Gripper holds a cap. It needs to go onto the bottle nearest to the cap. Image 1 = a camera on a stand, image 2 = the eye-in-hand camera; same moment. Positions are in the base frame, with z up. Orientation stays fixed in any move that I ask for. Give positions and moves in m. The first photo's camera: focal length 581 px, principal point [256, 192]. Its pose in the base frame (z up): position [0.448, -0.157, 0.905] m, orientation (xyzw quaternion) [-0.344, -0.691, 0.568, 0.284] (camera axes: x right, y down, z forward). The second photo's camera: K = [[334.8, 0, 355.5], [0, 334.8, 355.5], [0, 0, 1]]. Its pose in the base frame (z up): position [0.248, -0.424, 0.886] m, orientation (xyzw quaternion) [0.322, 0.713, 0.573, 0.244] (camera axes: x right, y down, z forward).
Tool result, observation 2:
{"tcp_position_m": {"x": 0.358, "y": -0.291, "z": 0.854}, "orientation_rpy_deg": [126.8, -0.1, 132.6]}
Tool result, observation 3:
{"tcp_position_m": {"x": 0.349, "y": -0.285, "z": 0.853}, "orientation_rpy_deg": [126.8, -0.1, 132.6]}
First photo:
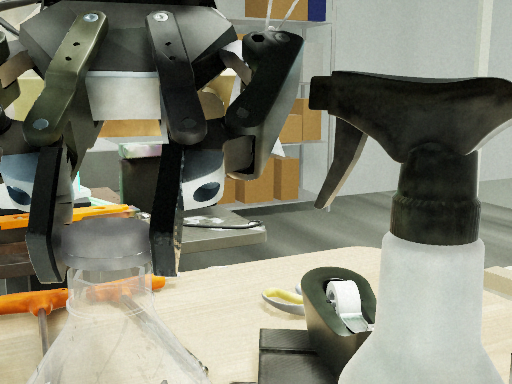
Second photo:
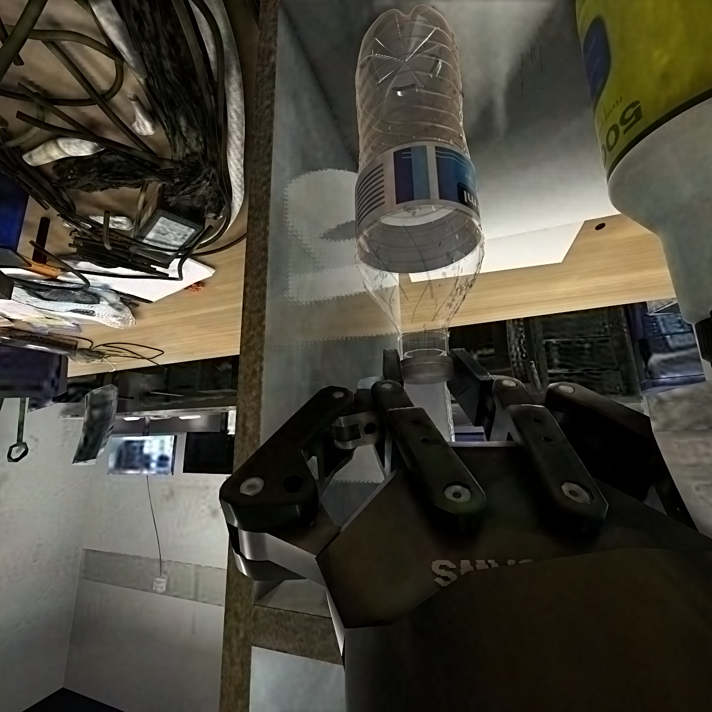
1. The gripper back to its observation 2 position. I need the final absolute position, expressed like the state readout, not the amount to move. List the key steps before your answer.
Now at {"x": 0.349, "y": -0.285, "z": 0.853}
Move by {"x": 0.009, "y": -0.006, "z": 0.001}
x: 0.349 + 0.009 = 0.358
y: -0.285 - 0.006 = -0.291
z: 0.853 + 0.001 = 0.854
So: {"x": 0.358, "y": -0.291, "z": 0.854}

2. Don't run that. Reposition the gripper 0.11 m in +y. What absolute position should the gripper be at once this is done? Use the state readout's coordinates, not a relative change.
{"x": 0.349, "y": -0.175, "z": 0.853}
